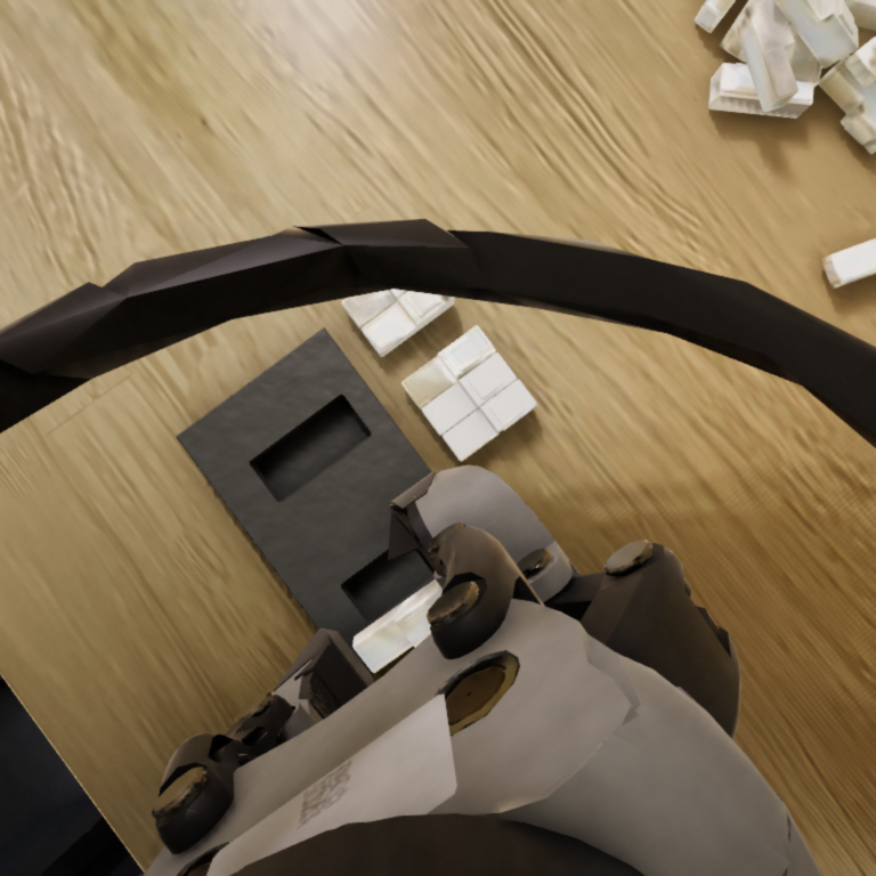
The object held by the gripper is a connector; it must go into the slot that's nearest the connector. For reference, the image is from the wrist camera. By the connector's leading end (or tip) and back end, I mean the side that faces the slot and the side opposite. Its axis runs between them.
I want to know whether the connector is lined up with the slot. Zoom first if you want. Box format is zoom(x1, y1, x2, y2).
zoom(240, 370, 600, 730)
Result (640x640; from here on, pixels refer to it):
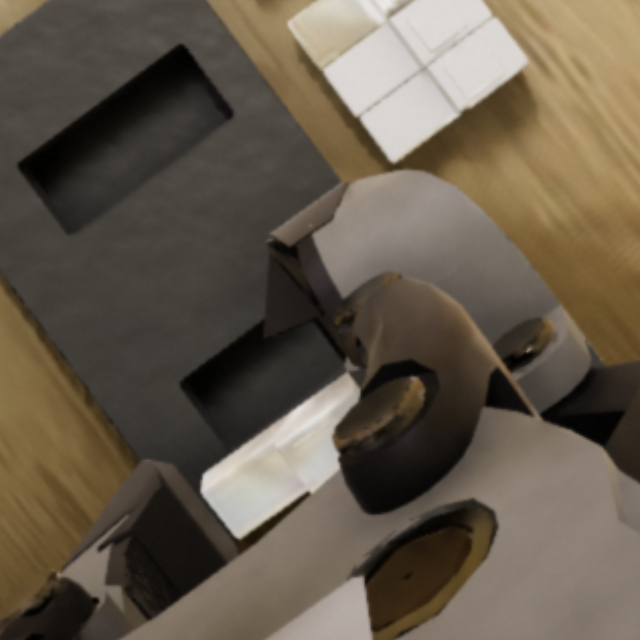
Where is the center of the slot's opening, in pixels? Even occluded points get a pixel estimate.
(287, 357)
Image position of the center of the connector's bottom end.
(294, 446)
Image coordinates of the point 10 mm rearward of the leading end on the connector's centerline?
(296, 474)
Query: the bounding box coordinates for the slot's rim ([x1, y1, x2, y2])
[177, 259, 397, 457]
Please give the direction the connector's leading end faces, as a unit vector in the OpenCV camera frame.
[-0.07, -0.14, 0.99]
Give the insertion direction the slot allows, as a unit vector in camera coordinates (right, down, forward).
[-0.02, 0.03, 1.00]
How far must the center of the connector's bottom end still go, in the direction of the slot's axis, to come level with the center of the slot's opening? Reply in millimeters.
Can't tell exactly when looking along the axis: roughly 0 to 16 mm. A look from the side would help.
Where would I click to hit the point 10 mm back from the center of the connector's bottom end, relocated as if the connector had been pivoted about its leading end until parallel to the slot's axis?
(292, 462)
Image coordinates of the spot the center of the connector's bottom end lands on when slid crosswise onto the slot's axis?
(286, 363)
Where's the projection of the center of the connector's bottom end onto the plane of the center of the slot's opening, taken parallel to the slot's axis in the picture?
(295, 437)
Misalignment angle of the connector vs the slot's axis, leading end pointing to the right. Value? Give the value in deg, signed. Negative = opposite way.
-3
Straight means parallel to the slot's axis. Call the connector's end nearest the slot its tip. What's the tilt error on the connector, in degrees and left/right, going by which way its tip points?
3° left
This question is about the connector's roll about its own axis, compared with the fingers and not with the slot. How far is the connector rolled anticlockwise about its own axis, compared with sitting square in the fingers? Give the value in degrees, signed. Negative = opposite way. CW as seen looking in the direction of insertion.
-1
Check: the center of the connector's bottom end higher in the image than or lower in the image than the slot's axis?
lower
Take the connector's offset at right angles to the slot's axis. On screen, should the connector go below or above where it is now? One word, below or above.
above
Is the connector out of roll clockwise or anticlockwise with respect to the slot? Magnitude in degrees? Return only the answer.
clockwise, 1°
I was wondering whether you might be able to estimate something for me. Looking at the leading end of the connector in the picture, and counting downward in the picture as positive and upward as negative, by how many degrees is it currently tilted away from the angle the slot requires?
-10°
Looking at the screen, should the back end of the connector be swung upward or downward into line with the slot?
upward
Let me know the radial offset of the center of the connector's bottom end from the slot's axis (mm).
12 mm
